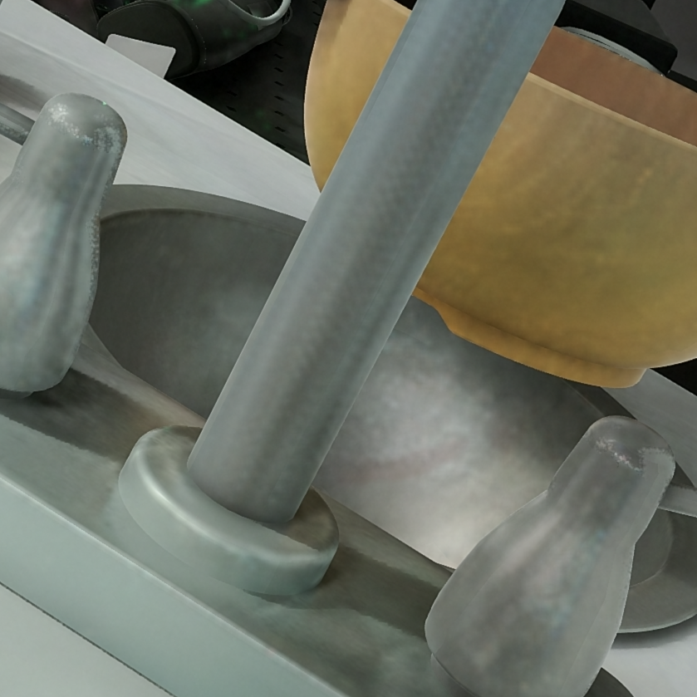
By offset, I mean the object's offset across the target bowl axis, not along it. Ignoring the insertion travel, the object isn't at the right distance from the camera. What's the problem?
It's too far from the camera.
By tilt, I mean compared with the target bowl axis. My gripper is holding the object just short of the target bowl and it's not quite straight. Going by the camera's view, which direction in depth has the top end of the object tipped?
Away from the camera
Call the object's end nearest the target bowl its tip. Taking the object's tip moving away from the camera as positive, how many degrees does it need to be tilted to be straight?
6°
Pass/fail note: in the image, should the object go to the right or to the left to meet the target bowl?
To the left
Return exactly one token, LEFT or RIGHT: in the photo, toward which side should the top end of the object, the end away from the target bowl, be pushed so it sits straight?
RIGHT
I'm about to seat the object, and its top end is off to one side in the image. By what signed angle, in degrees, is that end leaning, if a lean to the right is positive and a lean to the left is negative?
-3°
